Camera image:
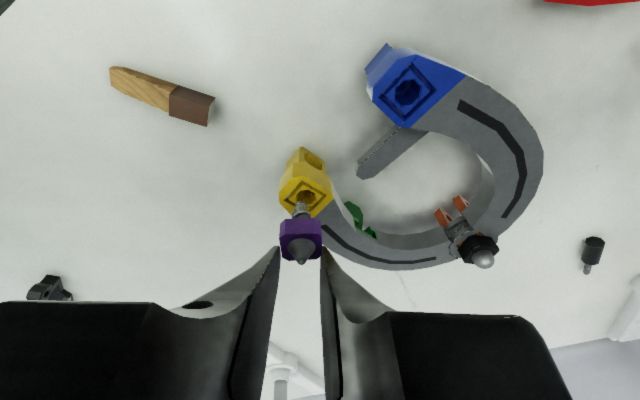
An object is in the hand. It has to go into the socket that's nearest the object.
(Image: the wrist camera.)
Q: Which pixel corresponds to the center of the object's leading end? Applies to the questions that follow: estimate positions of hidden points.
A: (301, 203)
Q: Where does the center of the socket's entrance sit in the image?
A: (305, 198)
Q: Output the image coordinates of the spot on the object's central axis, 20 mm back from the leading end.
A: (301, 227)
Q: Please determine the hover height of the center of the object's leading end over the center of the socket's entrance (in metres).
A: 0.0087
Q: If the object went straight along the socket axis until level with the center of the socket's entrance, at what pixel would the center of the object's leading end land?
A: (301, 194)
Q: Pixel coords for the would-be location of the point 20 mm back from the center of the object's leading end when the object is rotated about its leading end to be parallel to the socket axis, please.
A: (300, 227)
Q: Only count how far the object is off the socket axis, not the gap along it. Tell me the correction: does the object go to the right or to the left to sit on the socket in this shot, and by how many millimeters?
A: To the right, 2.9 millimeters
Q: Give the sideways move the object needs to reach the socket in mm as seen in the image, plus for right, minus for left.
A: +2.9 mm
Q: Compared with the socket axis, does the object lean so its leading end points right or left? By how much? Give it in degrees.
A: 1° left
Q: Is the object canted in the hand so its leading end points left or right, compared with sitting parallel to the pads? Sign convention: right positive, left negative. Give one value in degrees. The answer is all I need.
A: -3
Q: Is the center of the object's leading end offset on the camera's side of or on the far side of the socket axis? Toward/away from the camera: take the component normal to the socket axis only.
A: camera's side
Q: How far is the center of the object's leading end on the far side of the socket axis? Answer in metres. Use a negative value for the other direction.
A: -0.0030
